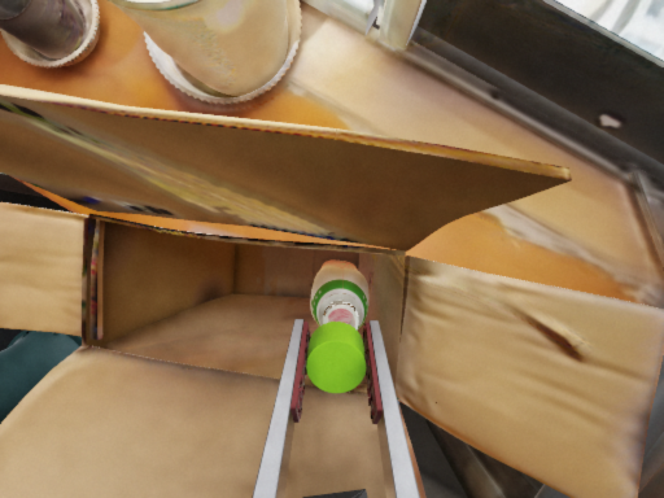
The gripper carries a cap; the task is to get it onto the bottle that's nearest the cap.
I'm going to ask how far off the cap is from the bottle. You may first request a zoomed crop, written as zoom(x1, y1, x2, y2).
zoom(280, 250, 410, 380)
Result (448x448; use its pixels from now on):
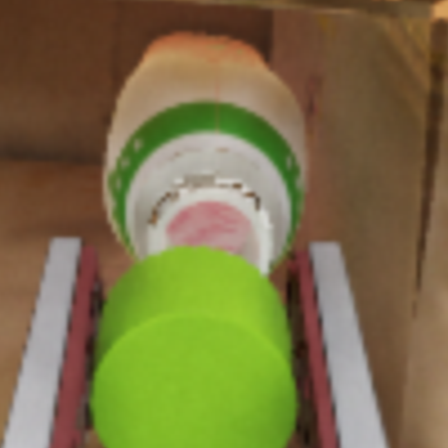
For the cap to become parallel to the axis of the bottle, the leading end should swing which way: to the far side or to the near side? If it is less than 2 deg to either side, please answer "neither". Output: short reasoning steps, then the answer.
Leading end at (193, 332)
10 mm back along its center line: (193, 375)
If it were straight, that would be at (193, 366)
The difference has a component of 9.1 px to the far side
At about 6.48 px/mm, that's 9.1 / 6.48 = 1.4 mm
Its back end leans asin(1.4 / 10) = 8° that way, so its leading end points to the near side
Answer: Far side
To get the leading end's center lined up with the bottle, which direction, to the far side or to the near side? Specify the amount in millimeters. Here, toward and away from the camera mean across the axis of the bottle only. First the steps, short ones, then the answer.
Leading end at (193, 332), bottle at (210, 250)
Gap along the axis ≈ 26.4 mm
Pushed straight on, it lands at (193, 265)
Its miss has a component of 15.0 px to the far side
Scale that way ≈ 4.82 px/mm
Offset = 15.0 / 4.82 = 3.1 mm
Answer: Near side, 3.1 mm
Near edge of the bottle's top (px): (208, 189)
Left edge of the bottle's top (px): (149, 251)
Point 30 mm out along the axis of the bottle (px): (214, 324)
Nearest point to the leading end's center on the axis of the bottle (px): (214, 313)
